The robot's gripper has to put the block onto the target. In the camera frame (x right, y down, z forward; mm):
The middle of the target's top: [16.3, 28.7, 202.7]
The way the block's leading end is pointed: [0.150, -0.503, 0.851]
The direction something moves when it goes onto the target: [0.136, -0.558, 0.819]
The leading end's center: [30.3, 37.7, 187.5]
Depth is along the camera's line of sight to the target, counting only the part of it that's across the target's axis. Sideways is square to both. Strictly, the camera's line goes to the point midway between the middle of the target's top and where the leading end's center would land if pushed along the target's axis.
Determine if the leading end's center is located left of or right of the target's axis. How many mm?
right, 16.2 mm
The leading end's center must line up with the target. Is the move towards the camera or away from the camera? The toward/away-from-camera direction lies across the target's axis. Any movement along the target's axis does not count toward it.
away
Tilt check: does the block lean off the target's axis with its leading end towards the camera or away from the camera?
away
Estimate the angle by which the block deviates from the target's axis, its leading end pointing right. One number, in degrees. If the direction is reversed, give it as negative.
1
